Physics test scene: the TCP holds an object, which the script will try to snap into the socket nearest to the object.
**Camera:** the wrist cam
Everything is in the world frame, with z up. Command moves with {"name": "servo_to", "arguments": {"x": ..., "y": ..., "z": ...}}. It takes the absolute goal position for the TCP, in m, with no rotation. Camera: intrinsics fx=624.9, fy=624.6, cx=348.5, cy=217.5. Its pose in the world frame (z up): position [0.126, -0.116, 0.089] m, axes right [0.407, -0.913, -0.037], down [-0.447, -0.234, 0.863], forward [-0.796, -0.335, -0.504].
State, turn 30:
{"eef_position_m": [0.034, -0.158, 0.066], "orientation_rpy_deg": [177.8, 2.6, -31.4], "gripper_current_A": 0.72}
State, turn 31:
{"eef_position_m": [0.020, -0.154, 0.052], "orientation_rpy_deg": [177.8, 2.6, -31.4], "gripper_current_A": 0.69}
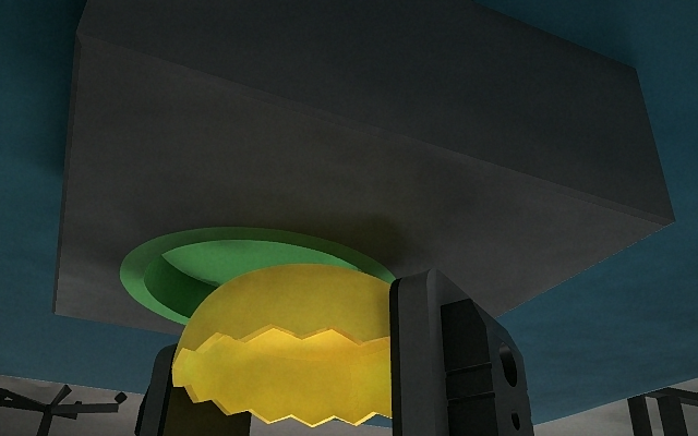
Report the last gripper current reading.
0.69 A
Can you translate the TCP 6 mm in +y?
{"name": "servo_to", "arguments": {"x": 0.020, "y": -0.148, "z": 0.052}}
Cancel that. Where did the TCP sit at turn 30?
[0.034, -0.158, 0.066]
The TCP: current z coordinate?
0.052 m
